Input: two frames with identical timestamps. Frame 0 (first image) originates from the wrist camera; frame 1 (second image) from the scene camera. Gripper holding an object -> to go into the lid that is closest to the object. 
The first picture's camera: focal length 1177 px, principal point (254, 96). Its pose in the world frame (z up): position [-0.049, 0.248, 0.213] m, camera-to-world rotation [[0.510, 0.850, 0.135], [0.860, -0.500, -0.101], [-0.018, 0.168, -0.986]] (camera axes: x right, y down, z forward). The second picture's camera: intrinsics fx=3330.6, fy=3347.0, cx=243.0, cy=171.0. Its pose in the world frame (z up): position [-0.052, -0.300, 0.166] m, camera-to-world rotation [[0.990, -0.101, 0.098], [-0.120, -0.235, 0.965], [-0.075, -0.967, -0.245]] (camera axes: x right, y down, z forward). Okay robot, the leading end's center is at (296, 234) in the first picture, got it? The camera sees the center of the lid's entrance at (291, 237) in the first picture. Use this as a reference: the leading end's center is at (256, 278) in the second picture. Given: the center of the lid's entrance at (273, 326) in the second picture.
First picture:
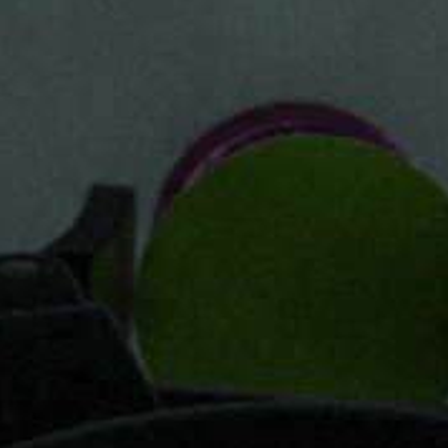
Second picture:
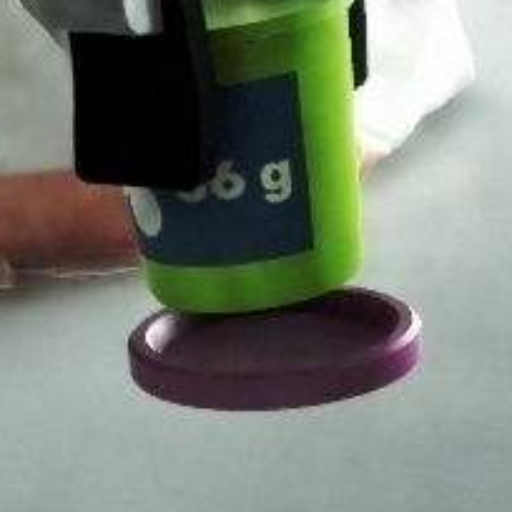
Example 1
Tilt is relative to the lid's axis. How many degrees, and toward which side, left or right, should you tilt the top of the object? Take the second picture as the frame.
3.8 degrees, right

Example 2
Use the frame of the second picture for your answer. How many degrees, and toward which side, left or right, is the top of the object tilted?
3.8 degrees, left

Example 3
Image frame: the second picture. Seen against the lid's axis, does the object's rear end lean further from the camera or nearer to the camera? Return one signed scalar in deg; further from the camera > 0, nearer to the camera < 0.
0.6

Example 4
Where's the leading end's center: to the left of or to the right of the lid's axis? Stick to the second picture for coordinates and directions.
left

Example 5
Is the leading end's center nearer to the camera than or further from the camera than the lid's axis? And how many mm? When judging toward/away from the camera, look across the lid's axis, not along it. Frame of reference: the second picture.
2 mm further
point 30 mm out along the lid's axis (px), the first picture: (294, 293)
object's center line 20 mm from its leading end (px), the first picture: (296, 263)
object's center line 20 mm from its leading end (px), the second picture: (239, 160)
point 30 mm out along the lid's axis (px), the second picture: (260, 147)
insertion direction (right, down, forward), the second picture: [0.07, 0.97, 0.24]
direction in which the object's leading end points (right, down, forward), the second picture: [0.14, 0.96, 0.23]
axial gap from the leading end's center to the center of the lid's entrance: 8 mm
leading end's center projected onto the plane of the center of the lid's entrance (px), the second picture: (260, 323)
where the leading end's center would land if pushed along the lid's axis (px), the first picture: (296, 222)
